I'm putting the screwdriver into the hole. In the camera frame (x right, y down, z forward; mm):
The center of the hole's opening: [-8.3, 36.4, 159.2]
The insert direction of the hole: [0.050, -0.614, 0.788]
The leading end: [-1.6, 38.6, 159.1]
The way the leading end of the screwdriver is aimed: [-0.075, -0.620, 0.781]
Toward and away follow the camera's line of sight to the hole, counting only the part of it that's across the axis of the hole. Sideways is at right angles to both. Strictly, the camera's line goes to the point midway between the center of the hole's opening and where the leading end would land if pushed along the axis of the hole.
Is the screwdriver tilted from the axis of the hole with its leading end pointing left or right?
Left

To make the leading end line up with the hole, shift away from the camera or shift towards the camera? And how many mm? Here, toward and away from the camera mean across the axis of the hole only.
1.1 mm towards

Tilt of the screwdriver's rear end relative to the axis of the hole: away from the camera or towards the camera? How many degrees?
0 deg

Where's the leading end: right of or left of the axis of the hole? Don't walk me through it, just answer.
Right
